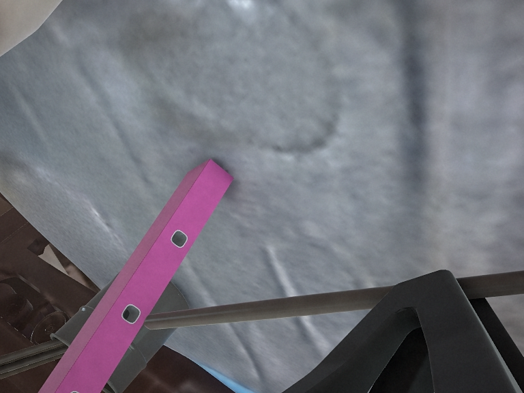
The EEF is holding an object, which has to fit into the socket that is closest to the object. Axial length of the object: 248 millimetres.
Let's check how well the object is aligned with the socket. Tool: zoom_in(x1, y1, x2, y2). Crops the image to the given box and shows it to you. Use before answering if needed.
zoom_in(100, 280, 200, 380)
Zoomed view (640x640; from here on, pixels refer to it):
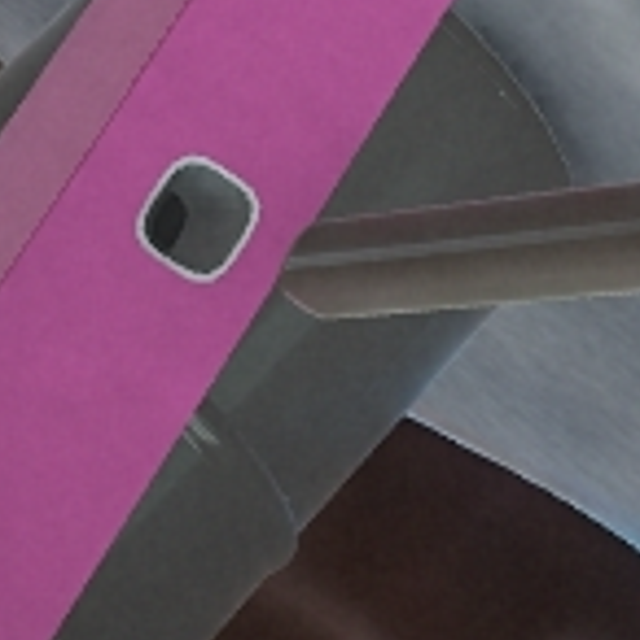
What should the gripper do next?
Swing the object's back end 8 deg toward the viewer, pivoting on its leading end. Shift the object 0.41 cm toward the top of the picture and 0.24 cm away from the viewer. Then push it straight in.
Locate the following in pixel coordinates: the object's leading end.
(316, 270)
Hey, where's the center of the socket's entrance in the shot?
(198, 218)
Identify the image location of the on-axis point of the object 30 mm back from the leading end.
(549, 245)
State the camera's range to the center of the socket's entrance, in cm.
27.8 cm
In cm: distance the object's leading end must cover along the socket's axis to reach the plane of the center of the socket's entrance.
3.36 cm
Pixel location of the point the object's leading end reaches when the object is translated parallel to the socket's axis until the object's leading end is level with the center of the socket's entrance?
(167, 274)
